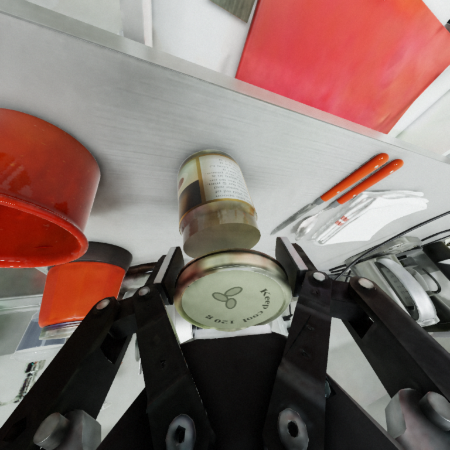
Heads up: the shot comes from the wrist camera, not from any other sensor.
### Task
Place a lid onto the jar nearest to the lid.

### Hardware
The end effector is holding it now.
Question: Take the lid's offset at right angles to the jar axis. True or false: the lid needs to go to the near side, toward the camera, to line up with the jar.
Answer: False

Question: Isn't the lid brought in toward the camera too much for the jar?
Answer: Yes

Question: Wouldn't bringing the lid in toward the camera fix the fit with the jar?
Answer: No

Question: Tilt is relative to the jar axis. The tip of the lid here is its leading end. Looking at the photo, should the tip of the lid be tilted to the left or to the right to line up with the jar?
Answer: To the left.

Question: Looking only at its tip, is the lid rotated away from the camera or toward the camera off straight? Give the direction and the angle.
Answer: Away from the camera, 24°

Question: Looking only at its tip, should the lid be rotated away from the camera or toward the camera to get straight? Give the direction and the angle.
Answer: Toward the camera, 24°

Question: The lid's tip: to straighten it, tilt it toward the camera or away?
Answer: Toward, by 24°.
